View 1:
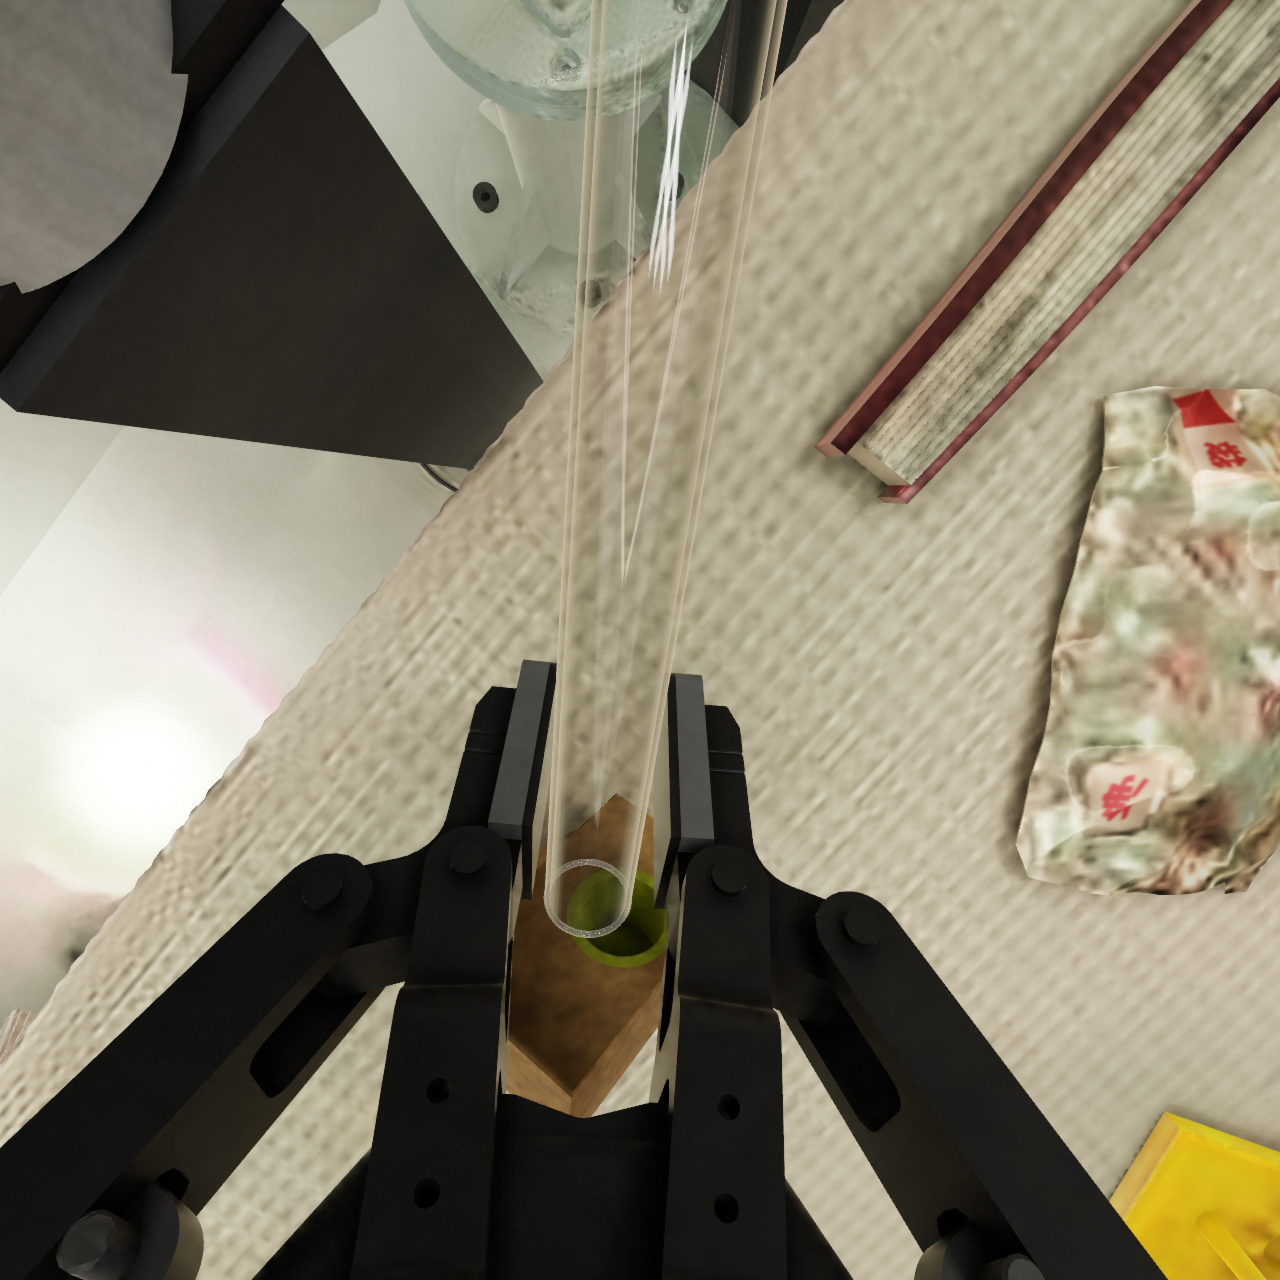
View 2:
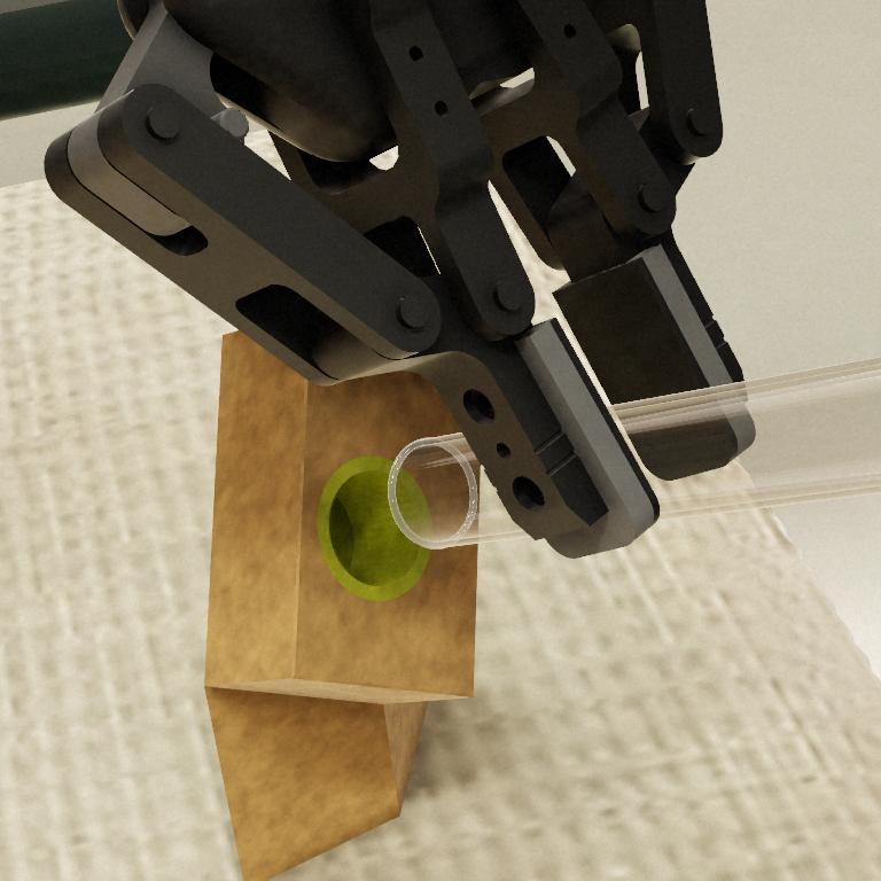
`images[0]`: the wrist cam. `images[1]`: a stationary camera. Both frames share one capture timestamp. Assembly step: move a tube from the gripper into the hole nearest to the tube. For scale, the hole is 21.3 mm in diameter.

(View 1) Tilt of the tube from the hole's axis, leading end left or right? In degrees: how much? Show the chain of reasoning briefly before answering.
Leading end at [587, 898]
50 mm back along its center line: [604, 747]
If it were straight, that would be at [599, 748]
The difference has a component of 4.8 px right
At about 5.21 px/mm, that's 4.8 / 5.21 = 0.9 mm
Its back end leans asin(0.9 / 50) = 1° that way, so its leading end points left
Answer: Left, 1 deg

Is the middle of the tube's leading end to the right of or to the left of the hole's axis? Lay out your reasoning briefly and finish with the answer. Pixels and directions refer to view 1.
Leading end at [587, 898], hole at [622, 914]
Gap along the axis ≈ 8.2 mm
Pushed straight in, it lands at [586, 917]
Its miss has a component of 35.5 px left
Scale that way ≈ 4.17 px/mm
Offset = 35.5 / 4.17 = 8.5 mm
Answer: Left

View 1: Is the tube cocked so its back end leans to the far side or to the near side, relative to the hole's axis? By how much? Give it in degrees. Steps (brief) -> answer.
Leading end at [587, 898]
50 mm back along its center line: [604, 747]
If it were straight, that would be at [599, 748]
The difference has a component of 1.6 px to the far side
At about 3.82 px/mm, that's 1.6 / 3.82 = 0.4 mm
Its back end leans asin(0.4 / 50) = 0° that way
Answer: 0 deg

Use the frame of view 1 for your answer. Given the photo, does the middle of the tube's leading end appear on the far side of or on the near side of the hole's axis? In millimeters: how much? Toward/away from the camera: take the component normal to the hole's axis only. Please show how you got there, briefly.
View 1: leading end at [587, 898], hole at [622, 914]
View 2: leading end at [430, 493], hole at [375, 528]
Let g be the gap along the axis, d the offset away from view 1's camera, and s the offset to the right in view 1
s ≈ -8.5 mm
In view 1 it looks 2.5 mm out along the axis: 0.53 g + 0.85 d + 0.04 s = 2.5
In view 2 it looks -4.6 mm across the axis (down is positive): 0.94 d + 0.33 s = -4.6
Solving: g = 8.4 mm, d = -1.9 mm
Answer: Near side, 1.9 mm

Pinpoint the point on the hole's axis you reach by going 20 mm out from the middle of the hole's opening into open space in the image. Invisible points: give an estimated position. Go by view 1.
[628, 864]

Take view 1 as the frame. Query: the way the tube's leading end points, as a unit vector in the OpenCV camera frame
[-0.11, 0.79, 0.61]

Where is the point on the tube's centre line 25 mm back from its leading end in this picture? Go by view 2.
[519, 480]

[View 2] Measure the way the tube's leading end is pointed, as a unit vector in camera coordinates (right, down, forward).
[-0.62, 0.11, 0.78]

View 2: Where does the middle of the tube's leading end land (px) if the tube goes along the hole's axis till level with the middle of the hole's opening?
[403, 498]

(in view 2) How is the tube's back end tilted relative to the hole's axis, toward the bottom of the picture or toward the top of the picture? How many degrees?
Down, 1 deg

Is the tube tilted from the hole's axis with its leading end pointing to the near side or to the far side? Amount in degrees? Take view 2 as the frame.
Far side, 1 deg
